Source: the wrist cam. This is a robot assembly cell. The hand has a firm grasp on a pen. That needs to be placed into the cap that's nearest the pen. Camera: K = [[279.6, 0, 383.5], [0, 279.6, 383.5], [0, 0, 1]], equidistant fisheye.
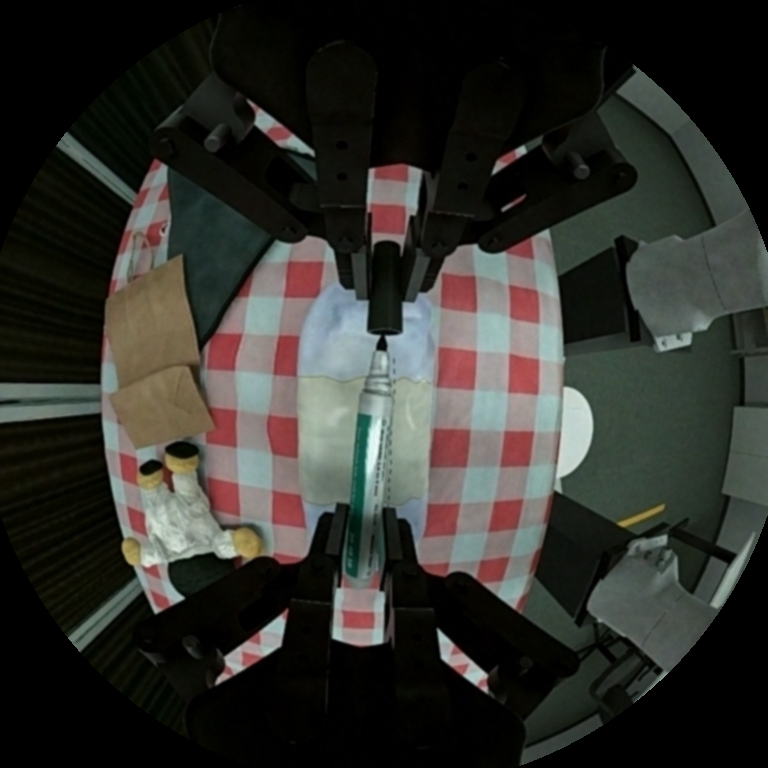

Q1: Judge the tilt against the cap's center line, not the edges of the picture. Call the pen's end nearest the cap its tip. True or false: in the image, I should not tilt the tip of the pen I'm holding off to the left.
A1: False

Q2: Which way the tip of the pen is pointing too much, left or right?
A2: It points too much to the right.

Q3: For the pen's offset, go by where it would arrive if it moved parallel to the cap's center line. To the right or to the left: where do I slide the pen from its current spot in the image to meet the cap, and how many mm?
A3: To the right, 0.7 mm

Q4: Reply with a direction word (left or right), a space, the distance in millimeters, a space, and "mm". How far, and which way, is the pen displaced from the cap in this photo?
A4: left 0.7 mm
